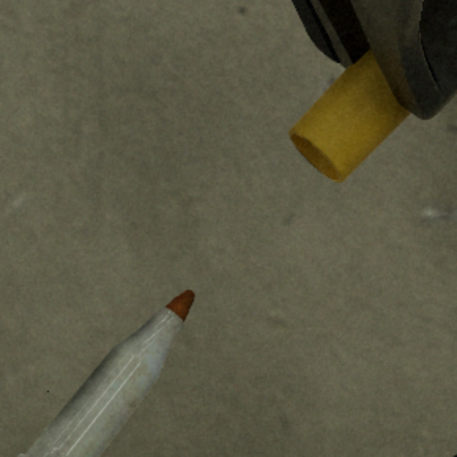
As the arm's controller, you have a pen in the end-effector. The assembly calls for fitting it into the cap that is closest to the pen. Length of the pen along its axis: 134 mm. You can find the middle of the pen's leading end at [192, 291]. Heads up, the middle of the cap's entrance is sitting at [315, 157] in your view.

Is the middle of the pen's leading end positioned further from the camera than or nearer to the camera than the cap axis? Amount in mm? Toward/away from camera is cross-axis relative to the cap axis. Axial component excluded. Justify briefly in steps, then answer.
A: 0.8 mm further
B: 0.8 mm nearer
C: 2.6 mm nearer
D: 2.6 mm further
Leading end at [192, 291], cap at [315, 157]
Gap along the axis ≈ 27.1 mm
Pushed straight in, it lands at [321, 157]
Its miss has a component of 3.9 px nearer to the camera
Scale that way ≈ 1.49 px/mm
Offset = 3.9 / 1.49 = 2.6 mm
So: C
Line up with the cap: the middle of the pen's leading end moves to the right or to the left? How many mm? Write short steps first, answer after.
Leading end at [192, 291], cap at [315, 157]
Gap along the axis ≈ 27.1 mm
Pushed straight in, it lands at [321, 157]
Its miss has a component of 4.3 px to the right
Scale that way ≈ 6.93 px/mm
Offset = 4.3 / 6.93 = 0.6 mm
So: Left, 0.6 mm
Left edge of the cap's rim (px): [291, 134]
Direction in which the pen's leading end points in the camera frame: [0.60, -0.75, 0.27]
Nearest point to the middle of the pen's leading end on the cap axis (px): [187, 290]
